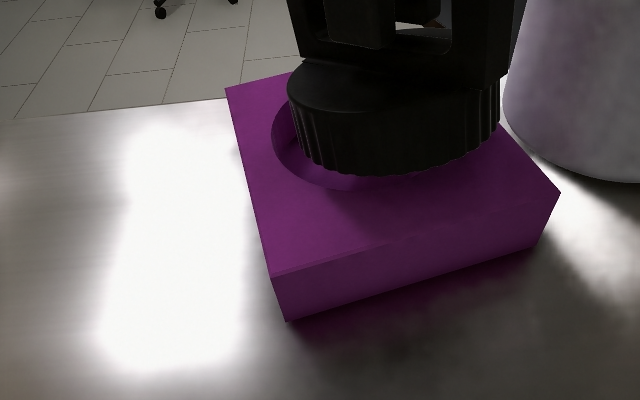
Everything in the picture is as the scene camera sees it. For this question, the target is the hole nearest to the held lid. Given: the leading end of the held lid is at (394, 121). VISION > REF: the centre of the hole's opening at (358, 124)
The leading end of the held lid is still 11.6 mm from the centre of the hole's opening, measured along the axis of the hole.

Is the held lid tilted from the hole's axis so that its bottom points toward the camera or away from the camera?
Toward
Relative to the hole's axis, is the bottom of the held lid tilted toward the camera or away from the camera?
Toward
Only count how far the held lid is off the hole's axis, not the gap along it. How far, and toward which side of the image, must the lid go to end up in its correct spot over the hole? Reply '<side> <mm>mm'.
left 13.3mm
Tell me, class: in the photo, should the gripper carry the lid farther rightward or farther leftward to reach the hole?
It should carry it farther leftward.
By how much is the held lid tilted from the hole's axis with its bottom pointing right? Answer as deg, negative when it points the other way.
7
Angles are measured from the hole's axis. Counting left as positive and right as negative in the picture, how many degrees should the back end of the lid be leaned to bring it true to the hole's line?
-7°
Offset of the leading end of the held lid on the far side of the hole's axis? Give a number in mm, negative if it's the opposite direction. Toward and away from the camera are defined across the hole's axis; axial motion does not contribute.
-12.7
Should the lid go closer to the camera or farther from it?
Farther
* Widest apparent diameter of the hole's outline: 180 px
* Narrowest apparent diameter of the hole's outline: 116 px
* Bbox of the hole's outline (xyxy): [270, 73, 450, 190]
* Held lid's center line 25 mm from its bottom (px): (386, 52)
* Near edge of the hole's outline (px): (356, 191)
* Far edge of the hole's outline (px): (360, 73)
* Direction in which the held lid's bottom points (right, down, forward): [0.20, 0.78, 0.59]
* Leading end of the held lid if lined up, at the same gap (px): (357, 100)
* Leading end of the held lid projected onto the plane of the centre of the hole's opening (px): (393, 145)
